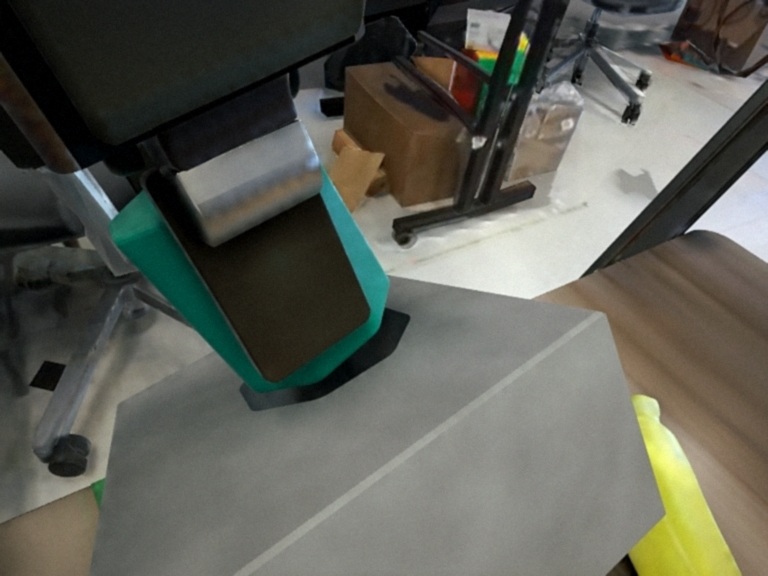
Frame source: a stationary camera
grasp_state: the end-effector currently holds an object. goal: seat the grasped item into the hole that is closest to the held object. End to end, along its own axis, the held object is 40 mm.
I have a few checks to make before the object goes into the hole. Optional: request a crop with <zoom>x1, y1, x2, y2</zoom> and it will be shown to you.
<zoom>220, 190, 540, 510</zoom>
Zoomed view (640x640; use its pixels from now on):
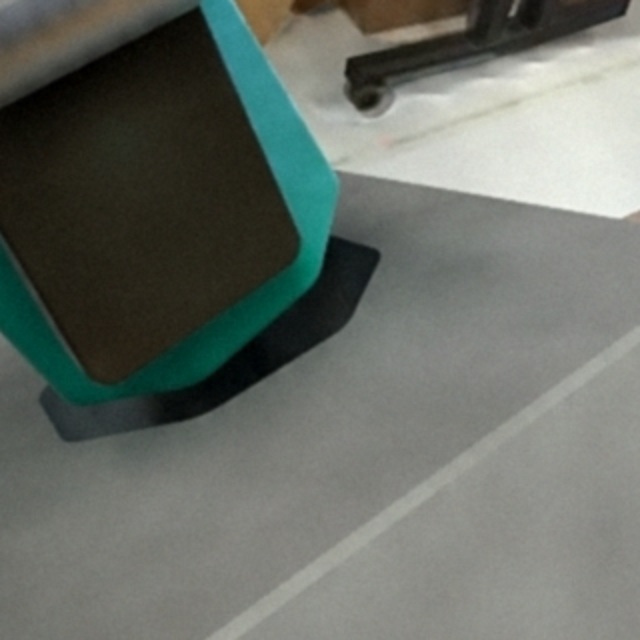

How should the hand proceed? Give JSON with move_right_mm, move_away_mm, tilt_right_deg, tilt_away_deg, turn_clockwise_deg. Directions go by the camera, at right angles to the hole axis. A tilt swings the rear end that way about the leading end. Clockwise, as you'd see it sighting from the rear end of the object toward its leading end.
{"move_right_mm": -0.5, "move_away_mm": -0.3, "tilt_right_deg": 9, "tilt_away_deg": 15, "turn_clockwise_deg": 0}
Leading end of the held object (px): [184, 266]
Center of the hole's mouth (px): [208, 324]
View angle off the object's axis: 59°
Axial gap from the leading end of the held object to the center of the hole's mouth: 7.4 mm
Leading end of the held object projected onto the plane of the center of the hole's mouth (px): [212, 322]
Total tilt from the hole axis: 18°
